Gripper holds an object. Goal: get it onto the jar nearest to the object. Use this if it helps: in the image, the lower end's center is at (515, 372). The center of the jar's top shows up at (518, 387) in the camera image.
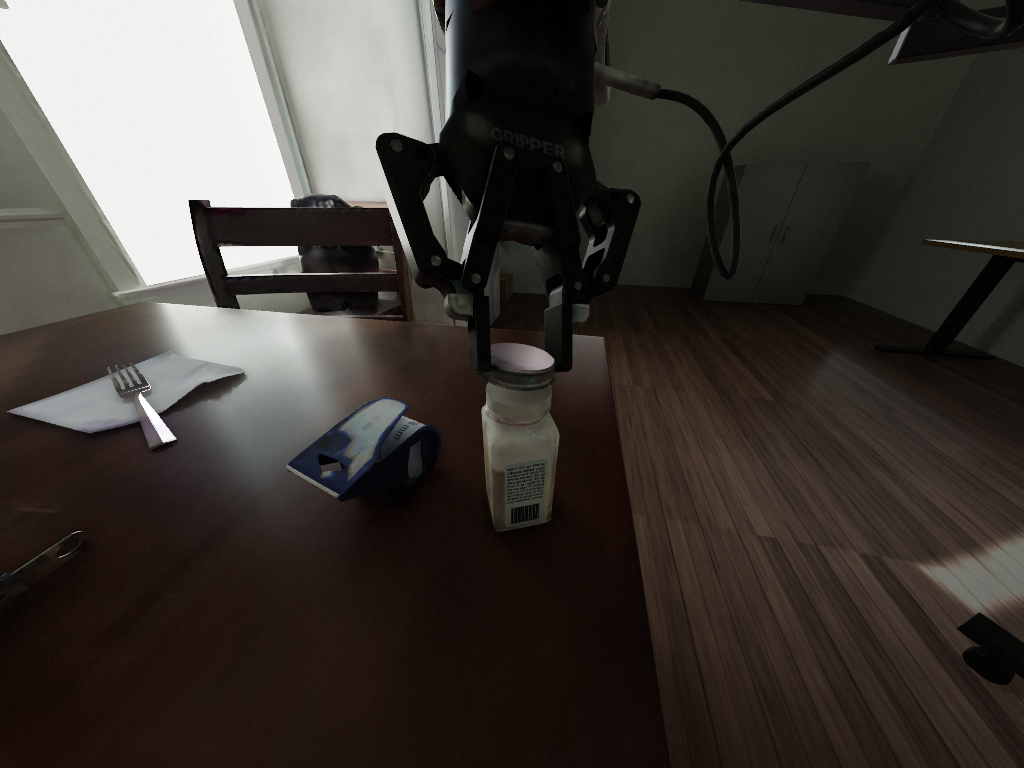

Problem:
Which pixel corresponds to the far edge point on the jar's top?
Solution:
(518, 371)
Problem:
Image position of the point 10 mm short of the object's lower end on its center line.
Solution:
(518, 356)
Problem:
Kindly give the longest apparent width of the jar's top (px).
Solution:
66
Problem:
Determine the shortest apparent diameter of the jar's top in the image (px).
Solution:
35
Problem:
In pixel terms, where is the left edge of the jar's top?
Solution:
(485, 387)
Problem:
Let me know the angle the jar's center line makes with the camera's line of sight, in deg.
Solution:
58
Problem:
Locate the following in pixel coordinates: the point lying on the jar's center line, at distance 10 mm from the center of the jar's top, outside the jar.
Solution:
(519, 372)
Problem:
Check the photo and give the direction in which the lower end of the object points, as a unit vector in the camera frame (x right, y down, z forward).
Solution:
[-0.13, 0.89, 0.44]
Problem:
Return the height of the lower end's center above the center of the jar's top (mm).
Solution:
9.2
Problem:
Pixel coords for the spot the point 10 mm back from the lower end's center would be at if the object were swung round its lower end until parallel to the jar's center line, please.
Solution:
(515, 357)
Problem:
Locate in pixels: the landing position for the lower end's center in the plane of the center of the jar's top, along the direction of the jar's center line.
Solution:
(515, 386)
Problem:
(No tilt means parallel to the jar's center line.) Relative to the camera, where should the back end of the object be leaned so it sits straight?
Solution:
Toward the camera
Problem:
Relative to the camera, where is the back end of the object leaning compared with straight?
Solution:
Away from the camera
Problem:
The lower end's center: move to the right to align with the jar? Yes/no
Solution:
Yes
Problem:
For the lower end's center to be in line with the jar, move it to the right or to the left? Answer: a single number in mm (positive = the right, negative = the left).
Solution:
+2.0
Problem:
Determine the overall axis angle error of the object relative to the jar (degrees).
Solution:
9
